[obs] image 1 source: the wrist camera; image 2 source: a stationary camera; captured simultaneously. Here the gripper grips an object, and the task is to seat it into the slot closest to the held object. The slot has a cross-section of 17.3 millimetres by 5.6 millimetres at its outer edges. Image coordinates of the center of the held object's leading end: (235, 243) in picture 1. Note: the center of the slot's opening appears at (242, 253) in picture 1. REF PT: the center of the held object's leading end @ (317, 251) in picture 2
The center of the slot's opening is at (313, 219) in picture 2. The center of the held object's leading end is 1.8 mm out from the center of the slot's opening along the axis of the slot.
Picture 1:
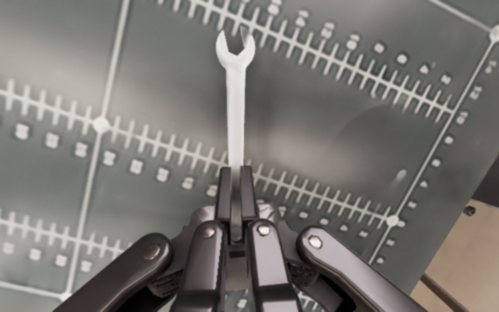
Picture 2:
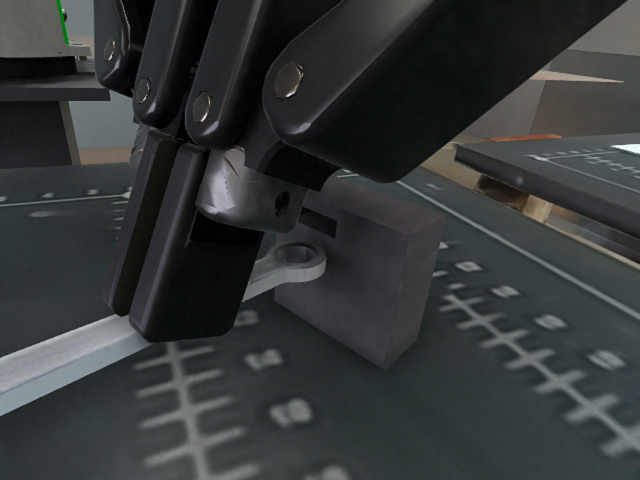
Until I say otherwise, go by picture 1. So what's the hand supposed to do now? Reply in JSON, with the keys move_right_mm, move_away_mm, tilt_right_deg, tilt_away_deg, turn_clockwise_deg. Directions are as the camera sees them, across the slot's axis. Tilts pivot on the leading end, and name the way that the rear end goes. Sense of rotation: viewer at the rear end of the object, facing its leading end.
{"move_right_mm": 3.7, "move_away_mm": -8.5, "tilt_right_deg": -4, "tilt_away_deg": 0, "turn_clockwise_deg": 1}
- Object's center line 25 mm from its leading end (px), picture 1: (235, 209)
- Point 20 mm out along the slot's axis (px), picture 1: (240, 225)
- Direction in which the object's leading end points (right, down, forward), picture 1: [-0.02, 0.98, 0.20]
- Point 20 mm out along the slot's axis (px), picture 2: (260, 241)
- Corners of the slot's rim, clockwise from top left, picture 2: (292, 201), (337, 220), (335, 238), (291, 218)
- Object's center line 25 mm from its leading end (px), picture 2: (247, 281)
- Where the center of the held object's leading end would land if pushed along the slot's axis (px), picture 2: (321, 249)
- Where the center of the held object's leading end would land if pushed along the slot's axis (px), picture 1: (235, 245)
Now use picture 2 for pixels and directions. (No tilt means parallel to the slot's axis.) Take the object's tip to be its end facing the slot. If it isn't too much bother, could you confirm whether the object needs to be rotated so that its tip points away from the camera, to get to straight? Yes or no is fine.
Yes
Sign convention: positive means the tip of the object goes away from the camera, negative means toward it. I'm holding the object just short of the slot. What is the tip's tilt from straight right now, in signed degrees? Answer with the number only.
-3
